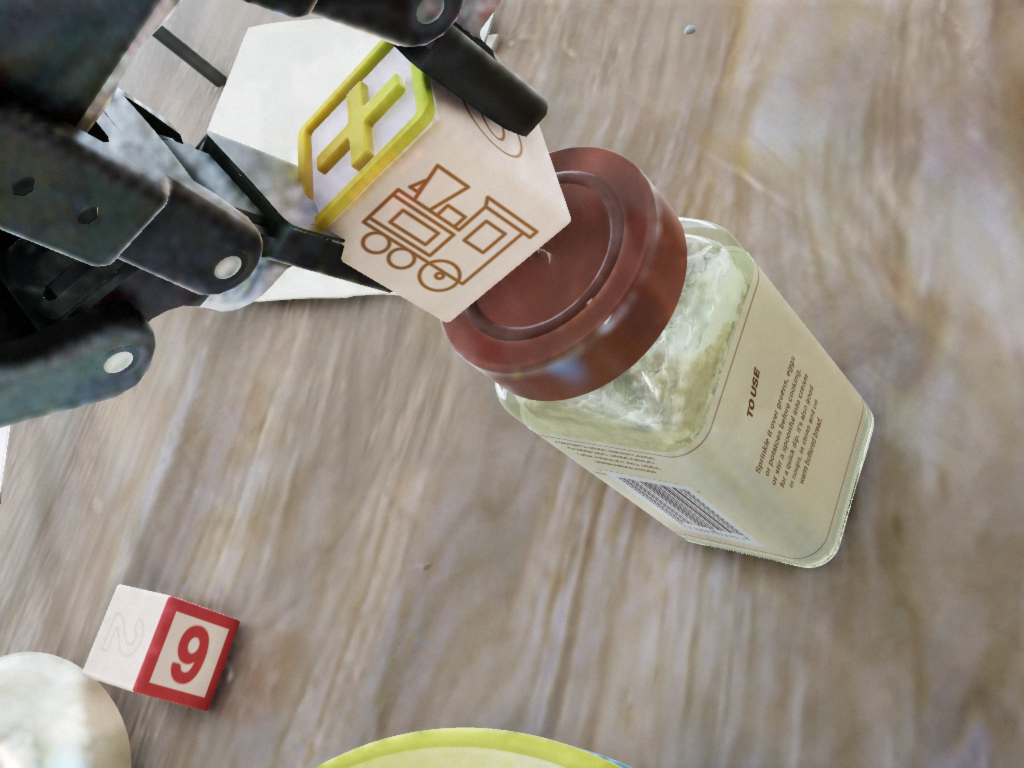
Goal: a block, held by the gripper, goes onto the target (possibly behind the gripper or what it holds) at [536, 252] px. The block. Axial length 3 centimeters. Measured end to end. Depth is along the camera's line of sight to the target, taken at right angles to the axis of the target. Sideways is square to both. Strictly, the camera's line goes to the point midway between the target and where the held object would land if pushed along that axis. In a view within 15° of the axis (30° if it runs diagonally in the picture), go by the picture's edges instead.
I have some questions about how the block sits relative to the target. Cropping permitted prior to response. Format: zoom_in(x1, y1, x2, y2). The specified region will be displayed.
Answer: zoom_in(290, 20, 770, 500)
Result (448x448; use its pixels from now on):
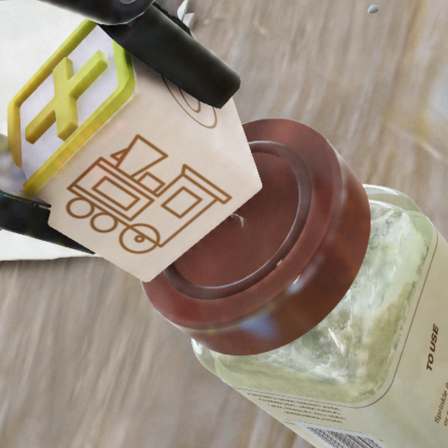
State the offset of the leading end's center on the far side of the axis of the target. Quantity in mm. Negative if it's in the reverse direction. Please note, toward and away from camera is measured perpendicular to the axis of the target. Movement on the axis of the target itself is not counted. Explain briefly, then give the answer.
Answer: Leading end at (190, 187), target at (229, 217)
Gap along the axis ≈ 9.5 mm
Pushed straight on, it lands at (219, 214)
Its miss has a component of 9.2 px away from the camera
Scale that way ≈ 3.6 px/mm
Offset = 9.2 / 3.6 = 2.6 mm
Answer: 2.6
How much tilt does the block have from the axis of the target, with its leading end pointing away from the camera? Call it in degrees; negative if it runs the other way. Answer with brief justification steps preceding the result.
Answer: If it were straight, the block would be seen about 51° from end-on
It's seen about 58° from end-on
Its rear end leans 58 - 51 = 7° away from the camera, so its leading end points toward the camera
Answer: -7
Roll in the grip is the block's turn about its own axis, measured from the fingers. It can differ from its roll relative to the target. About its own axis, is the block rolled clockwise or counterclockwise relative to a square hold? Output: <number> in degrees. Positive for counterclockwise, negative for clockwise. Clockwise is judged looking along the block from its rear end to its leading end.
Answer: -13
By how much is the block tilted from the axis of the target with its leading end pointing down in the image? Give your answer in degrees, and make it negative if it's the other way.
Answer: -6
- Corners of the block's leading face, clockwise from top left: (127, 185), (231, 89), (265, 188), (148, 289)
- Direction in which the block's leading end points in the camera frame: [0.68, 0.41, 0.61]
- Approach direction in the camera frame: [0.56, 0.42, 0.71]
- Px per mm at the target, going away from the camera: 3.6
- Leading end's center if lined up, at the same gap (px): (200, 189)
